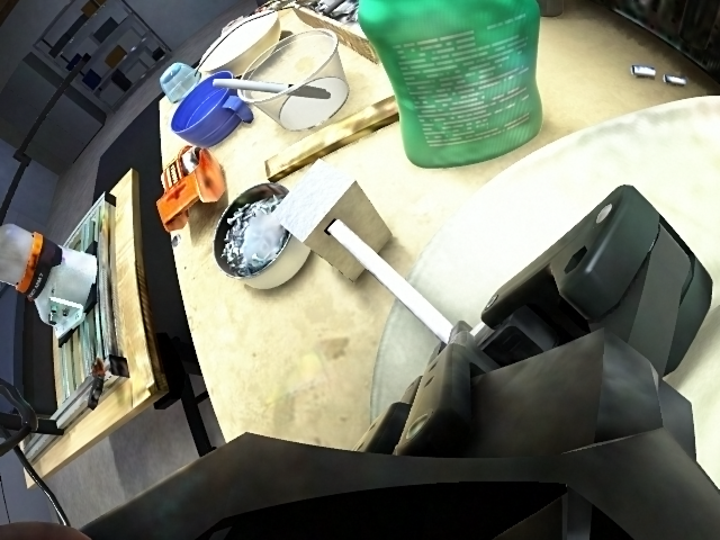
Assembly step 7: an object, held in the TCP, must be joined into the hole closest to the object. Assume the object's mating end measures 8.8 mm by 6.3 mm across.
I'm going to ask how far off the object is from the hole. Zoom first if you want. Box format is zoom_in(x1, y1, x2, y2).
zoom_in(260, 150, 380, 270)
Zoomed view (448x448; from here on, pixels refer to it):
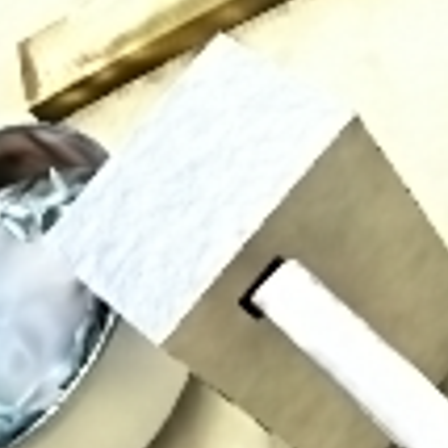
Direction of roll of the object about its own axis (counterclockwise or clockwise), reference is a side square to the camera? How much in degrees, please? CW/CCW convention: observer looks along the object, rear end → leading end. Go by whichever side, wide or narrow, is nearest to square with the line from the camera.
Can't tell exactly from this view: probably between 20° clockwise and 9° counterclockwise. I'd look again from closer, or from another side.
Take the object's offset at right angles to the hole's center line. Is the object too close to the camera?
Yes.
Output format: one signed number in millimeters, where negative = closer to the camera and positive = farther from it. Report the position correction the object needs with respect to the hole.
8
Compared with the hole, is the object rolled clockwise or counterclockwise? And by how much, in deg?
Can't tell exactly from this view: somewhere between 23° clockwise and 6° counterclockwise. A closer look or another angle would help.
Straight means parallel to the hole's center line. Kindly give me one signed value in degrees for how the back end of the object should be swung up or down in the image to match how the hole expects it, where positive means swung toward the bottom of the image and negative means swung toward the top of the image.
-6°
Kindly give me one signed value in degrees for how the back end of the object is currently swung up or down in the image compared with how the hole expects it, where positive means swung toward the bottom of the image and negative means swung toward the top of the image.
+6°
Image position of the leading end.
[278, 285]
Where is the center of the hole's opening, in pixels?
[267, 288]
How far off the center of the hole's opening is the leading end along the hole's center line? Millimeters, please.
7 mm
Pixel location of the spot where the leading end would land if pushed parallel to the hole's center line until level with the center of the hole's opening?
[247, 263]
